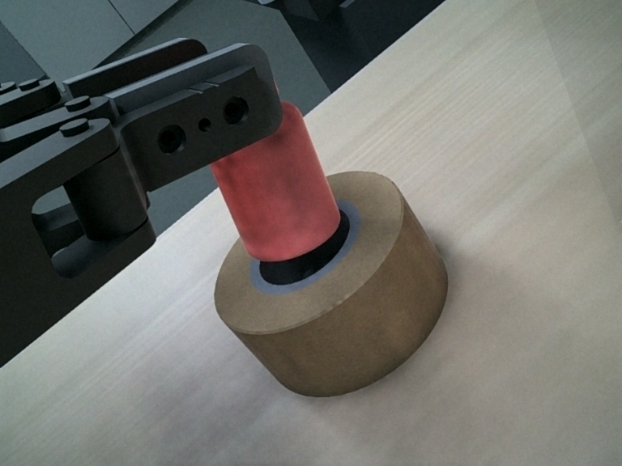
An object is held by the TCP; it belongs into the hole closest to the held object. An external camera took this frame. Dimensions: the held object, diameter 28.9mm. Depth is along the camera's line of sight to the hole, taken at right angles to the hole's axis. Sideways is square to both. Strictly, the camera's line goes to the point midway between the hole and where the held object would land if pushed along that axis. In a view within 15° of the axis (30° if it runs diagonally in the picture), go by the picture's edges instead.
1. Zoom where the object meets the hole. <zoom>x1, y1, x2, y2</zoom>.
<zoom>200, 110, 460, 370</zoom>
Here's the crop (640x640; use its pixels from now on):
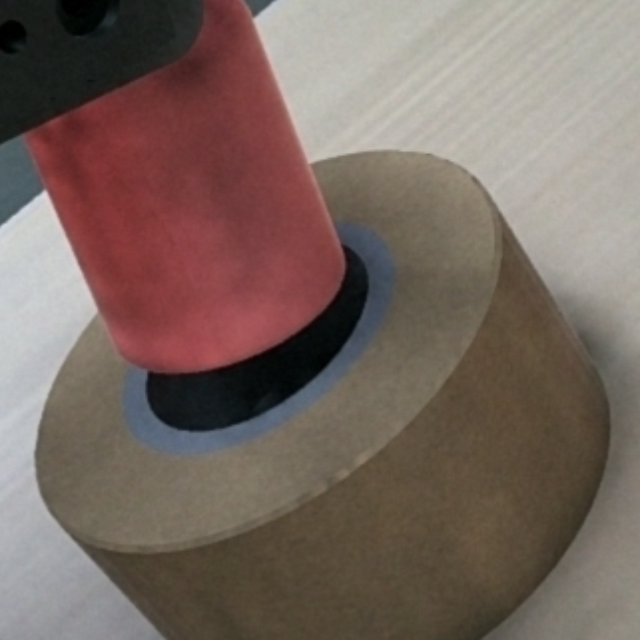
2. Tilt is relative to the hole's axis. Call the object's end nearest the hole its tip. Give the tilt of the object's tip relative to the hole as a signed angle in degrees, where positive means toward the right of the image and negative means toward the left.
-13°
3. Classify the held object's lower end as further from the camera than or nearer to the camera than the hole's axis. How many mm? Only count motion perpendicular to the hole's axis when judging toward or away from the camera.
0.4 mm nearer
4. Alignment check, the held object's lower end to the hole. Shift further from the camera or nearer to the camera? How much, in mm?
0.4 mm further
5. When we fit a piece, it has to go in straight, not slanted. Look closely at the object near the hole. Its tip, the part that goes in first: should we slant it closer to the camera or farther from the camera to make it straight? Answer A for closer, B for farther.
B
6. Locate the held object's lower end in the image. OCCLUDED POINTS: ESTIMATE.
(230, 303)
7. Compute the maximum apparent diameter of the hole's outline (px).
258
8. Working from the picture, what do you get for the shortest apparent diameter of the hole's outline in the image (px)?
138
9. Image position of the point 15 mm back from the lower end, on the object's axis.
(185, 194)
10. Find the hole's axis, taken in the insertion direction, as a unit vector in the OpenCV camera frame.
[0.51, 0.68, 0.53]
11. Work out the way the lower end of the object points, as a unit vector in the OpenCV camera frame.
[0.32, 0.82, 0.47]
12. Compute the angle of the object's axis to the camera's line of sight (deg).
63
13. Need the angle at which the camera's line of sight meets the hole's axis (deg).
58
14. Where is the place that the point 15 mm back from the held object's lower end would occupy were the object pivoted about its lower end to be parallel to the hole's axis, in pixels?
(161, 212)
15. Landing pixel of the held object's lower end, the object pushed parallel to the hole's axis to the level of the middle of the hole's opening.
(254, 335)
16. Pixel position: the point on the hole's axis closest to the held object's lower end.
(230, 300)
